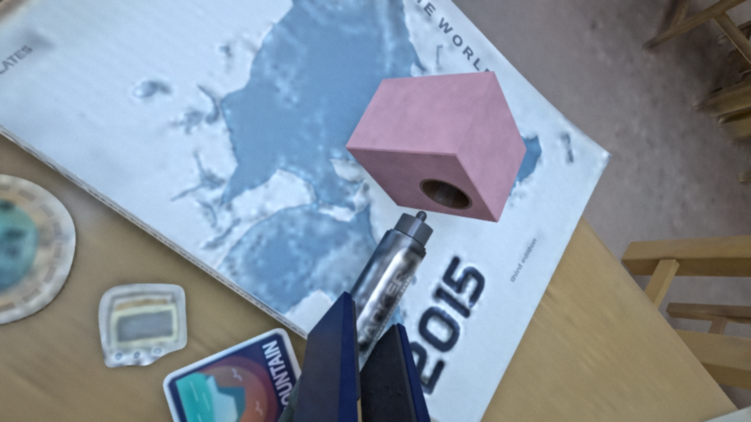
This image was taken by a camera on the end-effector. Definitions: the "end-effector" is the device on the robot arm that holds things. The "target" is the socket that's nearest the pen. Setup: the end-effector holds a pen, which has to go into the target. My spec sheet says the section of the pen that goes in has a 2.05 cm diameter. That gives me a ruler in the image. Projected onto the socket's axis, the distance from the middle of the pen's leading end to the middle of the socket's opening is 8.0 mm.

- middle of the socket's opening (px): [445, 194]
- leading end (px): [424, 211]
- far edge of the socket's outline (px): [441, 203]
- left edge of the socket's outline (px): [422, 184]
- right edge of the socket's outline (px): [468, 204]
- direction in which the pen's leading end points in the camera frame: [0.51, -0.84, 0.17]
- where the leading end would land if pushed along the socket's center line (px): [430, 196]

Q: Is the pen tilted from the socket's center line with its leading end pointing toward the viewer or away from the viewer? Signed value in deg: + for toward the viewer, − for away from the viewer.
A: 8

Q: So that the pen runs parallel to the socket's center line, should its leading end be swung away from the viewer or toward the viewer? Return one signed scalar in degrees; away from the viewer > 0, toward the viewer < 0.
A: 8

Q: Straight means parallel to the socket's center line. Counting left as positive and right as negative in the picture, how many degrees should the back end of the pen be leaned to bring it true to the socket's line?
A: -6°

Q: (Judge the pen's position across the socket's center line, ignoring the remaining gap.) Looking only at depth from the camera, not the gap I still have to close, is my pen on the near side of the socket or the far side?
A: It's on the far side.

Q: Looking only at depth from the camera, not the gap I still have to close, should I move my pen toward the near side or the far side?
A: Toward the near side.

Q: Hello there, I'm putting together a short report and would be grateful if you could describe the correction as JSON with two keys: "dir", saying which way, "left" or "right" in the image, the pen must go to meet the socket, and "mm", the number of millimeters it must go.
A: {"dir": "right", "mm": 5.5}

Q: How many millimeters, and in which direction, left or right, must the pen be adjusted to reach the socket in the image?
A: 5.5 mm, right
